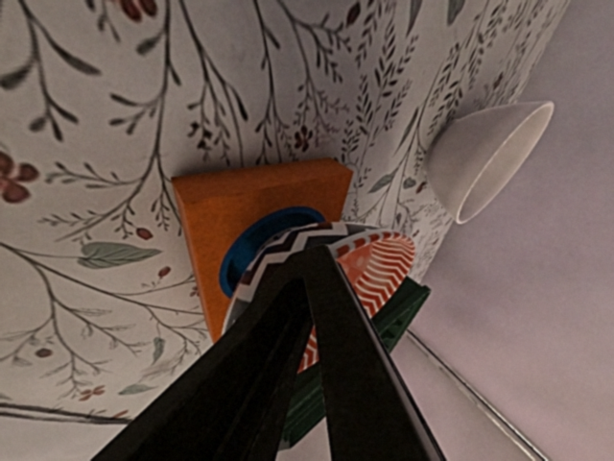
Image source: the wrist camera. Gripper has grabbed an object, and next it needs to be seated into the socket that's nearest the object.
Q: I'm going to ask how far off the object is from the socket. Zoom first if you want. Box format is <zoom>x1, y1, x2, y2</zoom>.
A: <zoom>210, 140, 410, 340</zoom>
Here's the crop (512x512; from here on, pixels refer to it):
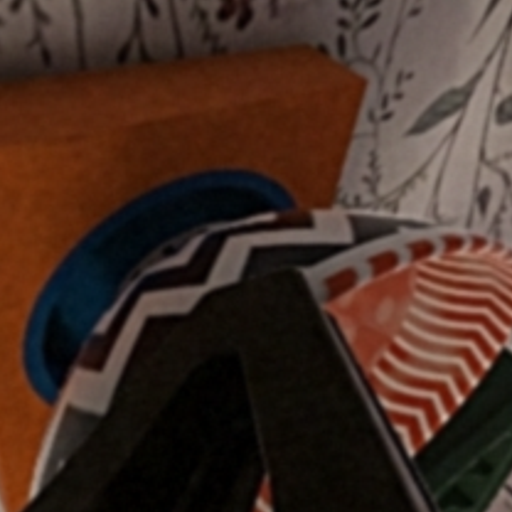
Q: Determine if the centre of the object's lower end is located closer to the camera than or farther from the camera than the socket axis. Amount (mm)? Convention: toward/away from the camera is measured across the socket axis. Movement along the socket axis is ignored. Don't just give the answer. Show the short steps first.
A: Leading end at [194, 295], socket at [180, 303]
Gap along the axis ≈ 3.4 mm
Pushed straight in, it lands at [187, 287]
Its miss has a component of 8.4 px closer to the camera
Scale that way ≈ 2.18 px/mm
Offset = 8.4 / 2.18 = 3.9 mm
Final answer: Closer, 3.9 mm
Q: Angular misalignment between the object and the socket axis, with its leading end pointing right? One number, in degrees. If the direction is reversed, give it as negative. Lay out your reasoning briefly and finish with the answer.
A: Leading end at [194, 295]
10 mm back along its center line: [212, 322]
If it were straight, that would be at [214, 320]
The difference has a component of 2.3 px left
At about 4.01 px/mm, that's 2.3 / 4.01 = 0.6 mm
Its tail end leans asin(0.6 / 10) = 3° that way, so its leading end points right
Final answer: 3
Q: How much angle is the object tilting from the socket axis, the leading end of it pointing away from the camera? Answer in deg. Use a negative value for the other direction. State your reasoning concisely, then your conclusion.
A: If it were straight, the object would be seen about 55° from end-on
It's seen about 55° from end-on
Its tail end leans 55 - 55 = 0°
Final answer: 0
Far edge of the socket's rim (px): [223, 355]
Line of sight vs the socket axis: 55 deg
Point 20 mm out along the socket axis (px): [220, 355]
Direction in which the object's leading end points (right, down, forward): [-0.53, -0.61, 0.59]
